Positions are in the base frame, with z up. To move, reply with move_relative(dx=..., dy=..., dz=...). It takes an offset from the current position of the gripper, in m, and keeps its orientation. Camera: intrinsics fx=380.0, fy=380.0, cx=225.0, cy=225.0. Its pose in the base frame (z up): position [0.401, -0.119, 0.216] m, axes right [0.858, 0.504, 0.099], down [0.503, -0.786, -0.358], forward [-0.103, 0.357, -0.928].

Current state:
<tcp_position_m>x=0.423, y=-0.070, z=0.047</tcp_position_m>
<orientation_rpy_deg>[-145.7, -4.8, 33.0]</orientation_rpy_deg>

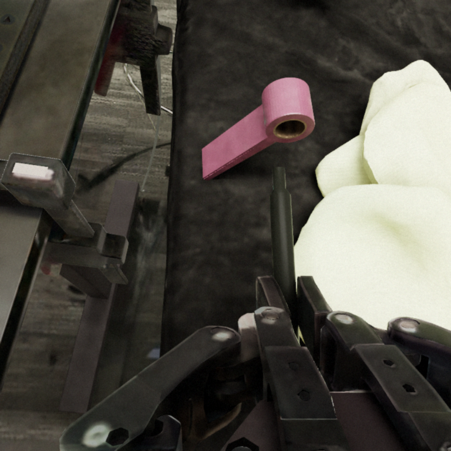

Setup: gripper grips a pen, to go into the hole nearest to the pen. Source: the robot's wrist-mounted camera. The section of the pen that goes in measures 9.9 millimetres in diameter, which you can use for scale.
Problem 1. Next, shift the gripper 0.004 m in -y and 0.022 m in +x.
move_relative(dx=0.022, dy=-0.004, dz=0.000)
